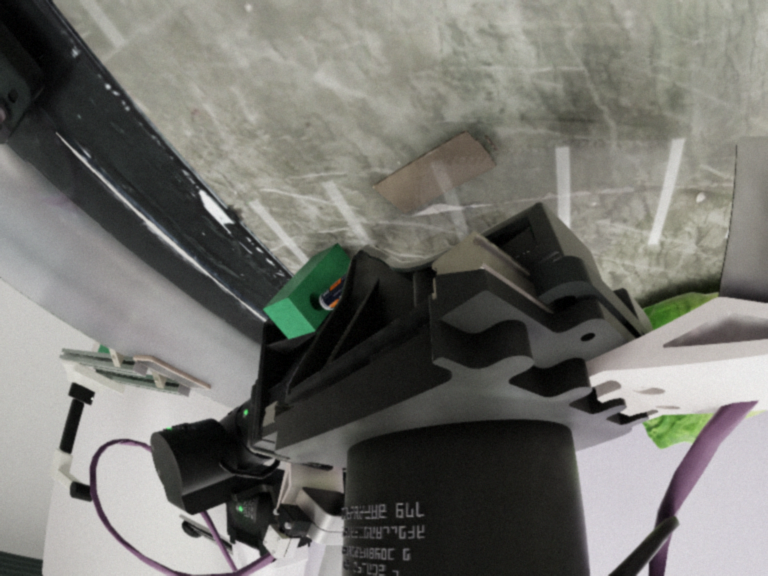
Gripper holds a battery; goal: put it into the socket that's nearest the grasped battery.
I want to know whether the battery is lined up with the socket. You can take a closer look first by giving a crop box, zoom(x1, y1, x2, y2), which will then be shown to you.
zoom(280, 250, 380, 350)
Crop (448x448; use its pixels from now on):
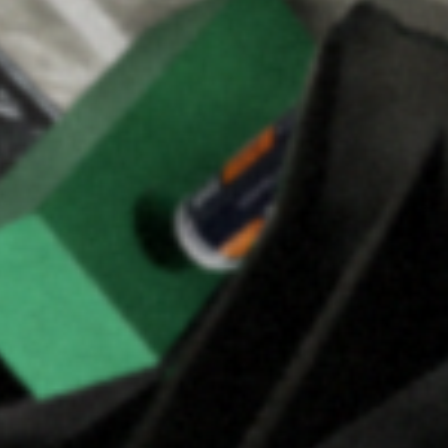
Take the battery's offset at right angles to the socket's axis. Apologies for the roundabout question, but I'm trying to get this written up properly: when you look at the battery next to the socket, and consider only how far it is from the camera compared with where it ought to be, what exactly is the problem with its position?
It's too far from the camera
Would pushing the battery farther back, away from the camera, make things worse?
Yes
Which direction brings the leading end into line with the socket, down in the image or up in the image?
Up
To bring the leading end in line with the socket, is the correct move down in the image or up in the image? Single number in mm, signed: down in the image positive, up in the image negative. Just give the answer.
-2
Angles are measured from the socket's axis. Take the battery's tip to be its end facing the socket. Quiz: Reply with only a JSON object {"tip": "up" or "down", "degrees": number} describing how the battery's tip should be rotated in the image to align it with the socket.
{"tip": "up", "degrees": 12}
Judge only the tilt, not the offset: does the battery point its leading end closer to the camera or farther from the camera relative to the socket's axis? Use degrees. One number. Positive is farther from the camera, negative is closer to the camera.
3
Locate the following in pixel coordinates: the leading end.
(210,232)
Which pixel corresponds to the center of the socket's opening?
(170,228)
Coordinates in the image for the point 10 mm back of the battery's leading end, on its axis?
(254,196)
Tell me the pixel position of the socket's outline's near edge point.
(137,240)
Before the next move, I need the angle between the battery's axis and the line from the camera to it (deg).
40
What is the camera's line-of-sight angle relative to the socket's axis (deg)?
41
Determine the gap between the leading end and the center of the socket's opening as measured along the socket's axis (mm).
3
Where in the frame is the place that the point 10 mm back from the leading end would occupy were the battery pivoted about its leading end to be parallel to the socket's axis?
(265,211)
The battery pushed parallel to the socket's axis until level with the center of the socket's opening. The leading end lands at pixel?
(196,237)
